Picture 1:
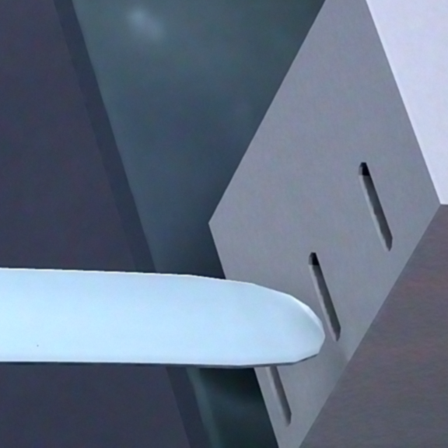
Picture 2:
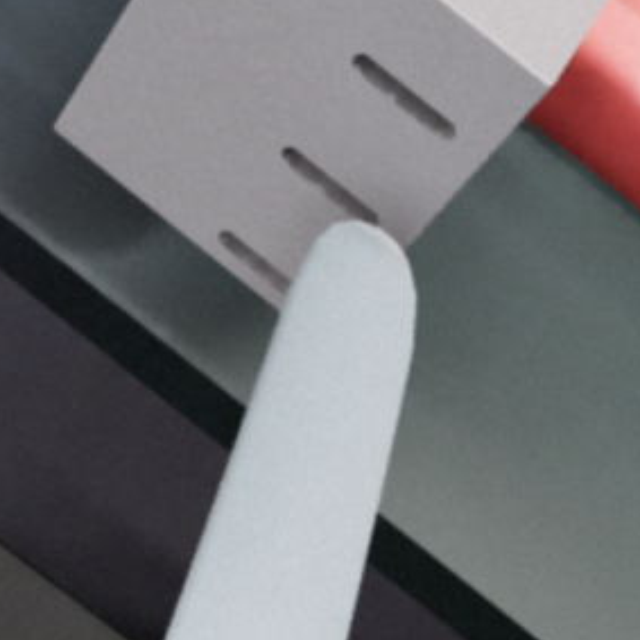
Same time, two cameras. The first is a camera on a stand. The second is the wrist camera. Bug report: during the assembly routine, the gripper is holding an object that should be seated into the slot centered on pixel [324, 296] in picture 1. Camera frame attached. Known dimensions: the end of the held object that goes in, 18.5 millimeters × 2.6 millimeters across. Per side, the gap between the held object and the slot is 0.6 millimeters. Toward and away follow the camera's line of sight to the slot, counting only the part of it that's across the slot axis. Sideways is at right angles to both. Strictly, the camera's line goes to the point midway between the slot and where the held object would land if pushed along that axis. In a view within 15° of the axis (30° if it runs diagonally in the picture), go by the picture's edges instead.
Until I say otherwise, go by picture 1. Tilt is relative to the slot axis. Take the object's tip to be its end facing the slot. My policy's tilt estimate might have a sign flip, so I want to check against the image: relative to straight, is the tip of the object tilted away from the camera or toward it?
The tip is tilted away from the camera.

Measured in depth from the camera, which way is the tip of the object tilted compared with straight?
Away from the camera

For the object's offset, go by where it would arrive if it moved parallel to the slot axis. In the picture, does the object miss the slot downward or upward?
It misses downward in the picture.

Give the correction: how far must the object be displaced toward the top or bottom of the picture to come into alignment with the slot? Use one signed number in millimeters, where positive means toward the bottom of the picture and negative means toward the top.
-5.2 mm

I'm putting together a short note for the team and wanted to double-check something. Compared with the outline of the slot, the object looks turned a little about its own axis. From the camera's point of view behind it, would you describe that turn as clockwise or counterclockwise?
Counterclockwise

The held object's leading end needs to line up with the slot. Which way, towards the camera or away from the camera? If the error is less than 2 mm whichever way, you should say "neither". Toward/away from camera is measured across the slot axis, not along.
Away

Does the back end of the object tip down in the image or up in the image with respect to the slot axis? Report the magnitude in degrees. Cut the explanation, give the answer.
Down, 1°
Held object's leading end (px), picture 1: (317, 325)
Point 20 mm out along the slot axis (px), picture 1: (222, 291)
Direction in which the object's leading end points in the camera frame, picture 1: [0.79, 0.05, 0.61]
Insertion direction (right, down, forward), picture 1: [0.92, 0.06, 0.38]
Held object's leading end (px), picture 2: (375, 232)
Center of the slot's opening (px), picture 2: (330, 188)
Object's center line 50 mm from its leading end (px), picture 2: (318, 437)
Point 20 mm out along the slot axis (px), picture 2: (276, 257)
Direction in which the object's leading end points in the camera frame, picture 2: [0.16, -0.46, 0.88]
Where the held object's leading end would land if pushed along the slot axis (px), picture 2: (388, 214)
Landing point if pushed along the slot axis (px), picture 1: (346, 327)

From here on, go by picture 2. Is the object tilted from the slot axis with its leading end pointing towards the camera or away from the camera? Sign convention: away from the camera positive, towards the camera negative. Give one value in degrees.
+10

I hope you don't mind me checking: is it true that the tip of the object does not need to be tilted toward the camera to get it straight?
No
